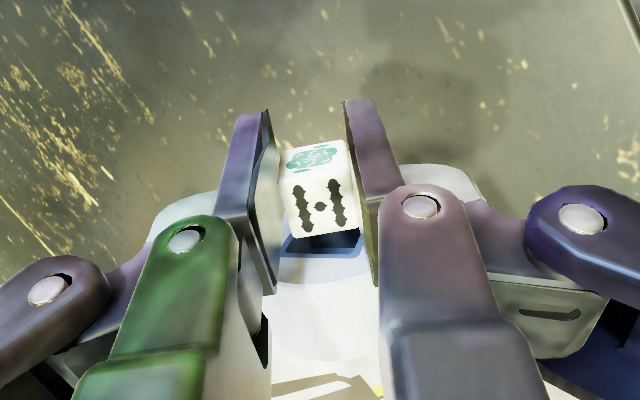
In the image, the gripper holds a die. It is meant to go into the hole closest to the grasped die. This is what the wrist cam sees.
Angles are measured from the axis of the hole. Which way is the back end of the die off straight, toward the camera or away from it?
Toward the camera, by 7°.

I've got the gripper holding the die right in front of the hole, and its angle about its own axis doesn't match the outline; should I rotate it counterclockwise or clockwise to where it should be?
Rotate it 18° clockwise.

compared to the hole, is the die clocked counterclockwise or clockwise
counterclockwise

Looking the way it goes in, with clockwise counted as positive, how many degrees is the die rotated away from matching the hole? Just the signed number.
-18
